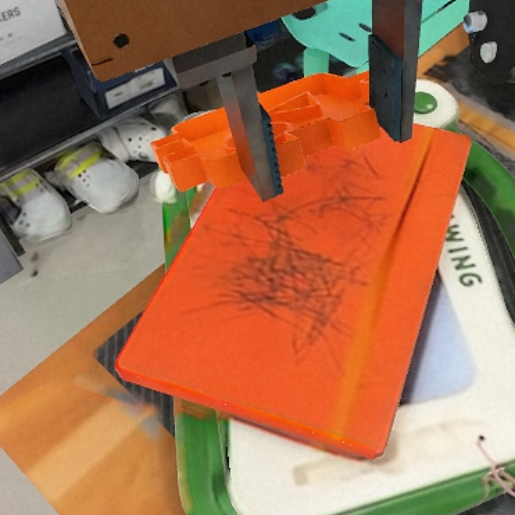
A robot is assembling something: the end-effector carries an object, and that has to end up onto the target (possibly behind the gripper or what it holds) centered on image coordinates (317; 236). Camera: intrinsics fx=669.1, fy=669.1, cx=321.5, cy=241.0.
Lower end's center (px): (279, 137)
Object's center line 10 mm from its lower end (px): (273, 119)
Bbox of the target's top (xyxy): [113, 87, 474, 455]
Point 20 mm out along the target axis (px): (317, 213)
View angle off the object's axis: 74.5 degrees
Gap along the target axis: 55 mm
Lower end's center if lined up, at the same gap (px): (317, 169)
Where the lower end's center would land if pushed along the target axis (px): (282, 206)
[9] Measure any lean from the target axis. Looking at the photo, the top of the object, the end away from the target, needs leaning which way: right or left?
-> right
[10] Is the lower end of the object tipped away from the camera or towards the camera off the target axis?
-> Towards
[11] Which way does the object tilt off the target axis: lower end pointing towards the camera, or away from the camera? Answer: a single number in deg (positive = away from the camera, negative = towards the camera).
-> -28.6
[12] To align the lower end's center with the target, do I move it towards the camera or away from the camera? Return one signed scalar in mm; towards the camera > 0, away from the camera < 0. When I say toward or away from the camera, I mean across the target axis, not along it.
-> 22
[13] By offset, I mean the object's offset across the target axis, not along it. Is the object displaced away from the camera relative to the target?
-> Yes
